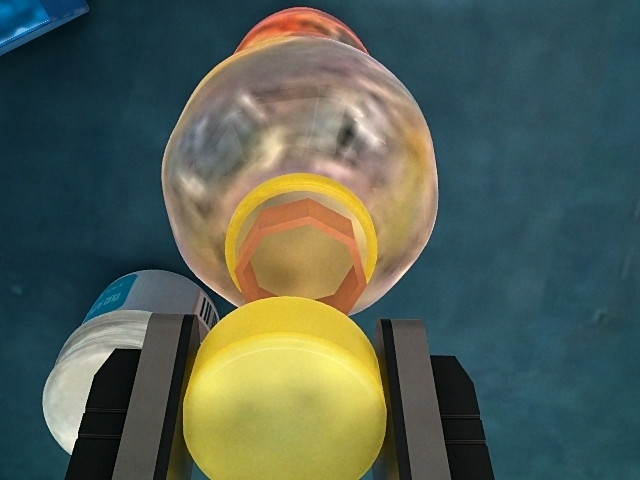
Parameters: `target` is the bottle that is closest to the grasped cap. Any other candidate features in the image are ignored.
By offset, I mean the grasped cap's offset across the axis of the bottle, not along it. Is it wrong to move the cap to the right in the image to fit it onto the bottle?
No

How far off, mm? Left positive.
2.1 mm

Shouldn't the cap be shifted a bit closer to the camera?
Yes

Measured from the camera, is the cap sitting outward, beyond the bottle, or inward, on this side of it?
Outward

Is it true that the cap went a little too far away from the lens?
Yes
